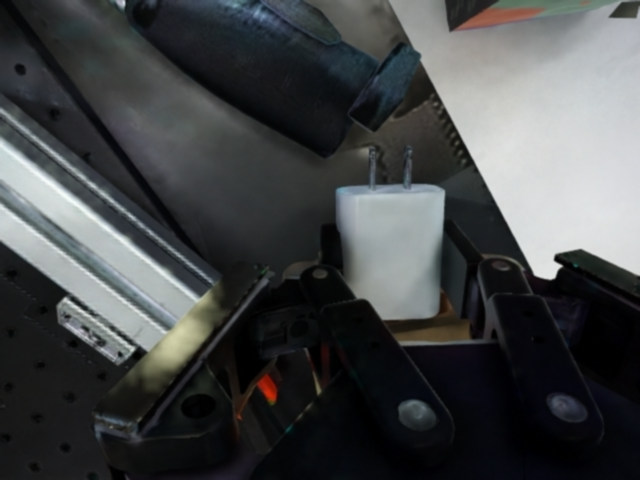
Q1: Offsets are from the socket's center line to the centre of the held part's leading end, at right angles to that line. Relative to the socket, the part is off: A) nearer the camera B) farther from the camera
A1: A
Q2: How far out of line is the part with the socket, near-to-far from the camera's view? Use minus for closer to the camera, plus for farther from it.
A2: -9.9 mm
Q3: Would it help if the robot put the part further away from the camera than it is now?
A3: Yes
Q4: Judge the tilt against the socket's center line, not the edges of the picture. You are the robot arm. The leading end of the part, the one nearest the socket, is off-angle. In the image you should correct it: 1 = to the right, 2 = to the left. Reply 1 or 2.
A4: 1
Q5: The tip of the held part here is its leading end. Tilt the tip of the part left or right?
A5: Right
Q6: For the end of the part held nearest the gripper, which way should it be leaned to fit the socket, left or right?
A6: left
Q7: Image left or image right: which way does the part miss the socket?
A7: Image left
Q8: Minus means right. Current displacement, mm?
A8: 6.1 mm
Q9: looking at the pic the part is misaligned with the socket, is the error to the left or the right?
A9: to the left
